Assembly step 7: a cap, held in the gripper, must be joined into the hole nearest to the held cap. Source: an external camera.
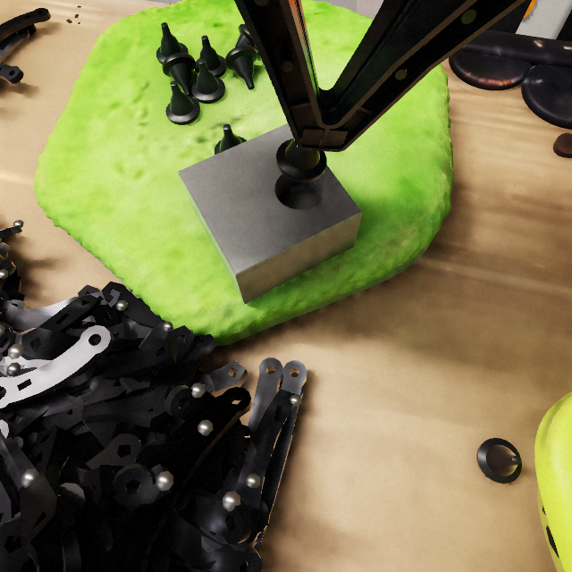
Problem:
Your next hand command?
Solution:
Tilt the cap's upper end 9 deg left, pivoting on its lower end. Move the cap 2 mm away from the camera. Then push it straight in.
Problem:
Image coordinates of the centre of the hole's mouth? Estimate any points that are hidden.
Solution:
(299, 188)
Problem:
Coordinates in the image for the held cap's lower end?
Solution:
(300, 163)
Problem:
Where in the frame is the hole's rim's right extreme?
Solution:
(325, 188)
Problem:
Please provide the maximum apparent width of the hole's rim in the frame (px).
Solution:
50
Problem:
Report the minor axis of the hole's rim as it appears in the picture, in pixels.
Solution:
41
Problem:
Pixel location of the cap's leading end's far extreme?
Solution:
(300, 144)
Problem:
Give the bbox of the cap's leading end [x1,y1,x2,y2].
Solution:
[275, 144, 325, 184]
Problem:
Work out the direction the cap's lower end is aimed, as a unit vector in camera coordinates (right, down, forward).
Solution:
[-0.13, 0.41, 0.90]
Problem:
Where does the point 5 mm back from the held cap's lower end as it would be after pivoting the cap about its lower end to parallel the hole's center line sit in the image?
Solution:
(300, 152)
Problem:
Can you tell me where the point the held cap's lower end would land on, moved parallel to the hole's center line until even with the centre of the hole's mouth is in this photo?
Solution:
(300, 191)
